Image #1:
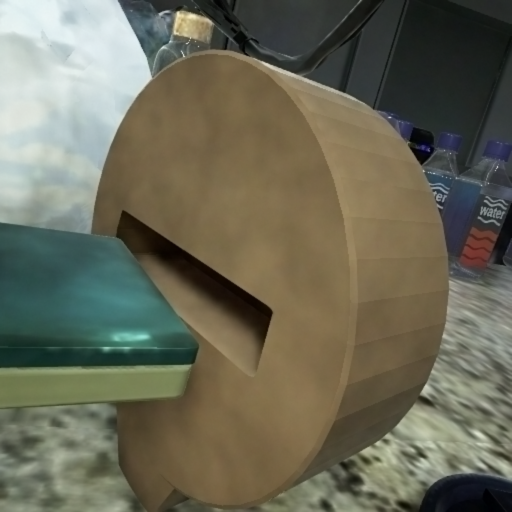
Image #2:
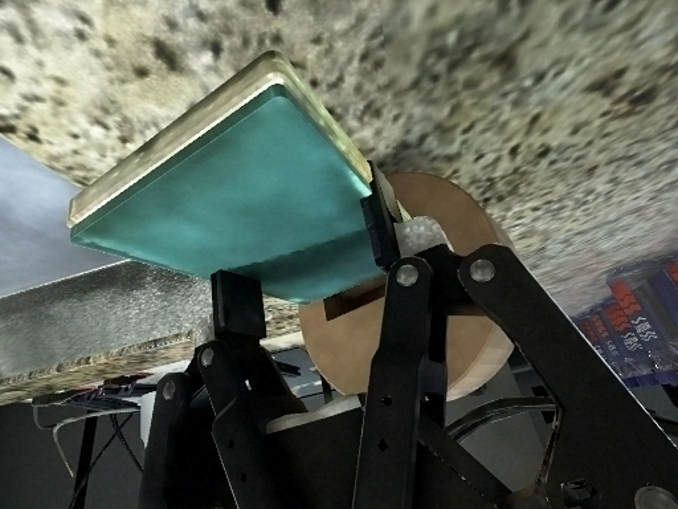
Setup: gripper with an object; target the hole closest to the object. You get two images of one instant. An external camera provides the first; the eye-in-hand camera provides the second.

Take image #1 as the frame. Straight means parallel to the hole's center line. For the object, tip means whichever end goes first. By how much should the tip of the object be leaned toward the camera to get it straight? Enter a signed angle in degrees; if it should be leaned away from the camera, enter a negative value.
-8.8°

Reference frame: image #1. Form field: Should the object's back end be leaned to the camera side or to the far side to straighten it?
The back end should be leaned 8.8° to the camera side.

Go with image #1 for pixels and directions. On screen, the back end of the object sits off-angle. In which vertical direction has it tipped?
Up

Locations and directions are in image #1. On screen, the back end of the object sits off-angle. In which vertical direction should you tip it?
Down

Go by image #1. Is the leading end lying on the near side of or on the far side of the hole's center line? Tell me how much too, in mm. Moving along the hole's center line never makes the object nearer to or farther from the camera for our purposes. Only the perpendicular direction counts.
Near side, 0.8 mm

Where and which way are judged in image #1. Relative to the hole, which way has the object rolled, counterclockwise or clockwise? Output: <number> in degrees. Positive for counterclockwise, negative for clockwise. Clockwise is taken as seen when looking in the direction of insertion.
0.6
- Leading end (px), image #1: (146, 299)
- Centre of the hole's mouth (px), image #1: (174, 277)
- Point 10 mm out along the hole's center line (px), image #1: (143, 279)
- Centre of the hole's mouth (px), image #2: (378, 281)
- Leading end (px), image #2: (361, 271)
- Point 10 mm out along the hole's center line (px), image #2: (367, 277)
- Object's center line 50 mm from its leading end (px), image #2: (309, 243)
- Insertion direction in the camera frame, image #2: [0.64, 0.25, 0.72]
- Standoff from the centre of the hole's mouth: 9.8 mm
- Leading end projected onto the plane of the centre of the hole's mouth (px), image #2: (371, 275)
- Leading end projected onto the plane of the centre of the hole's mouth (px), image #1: (177, 296)

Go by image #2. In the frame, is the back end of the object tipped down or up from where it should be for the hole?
up

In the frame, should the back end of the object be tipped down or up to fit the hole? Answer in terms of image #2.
down
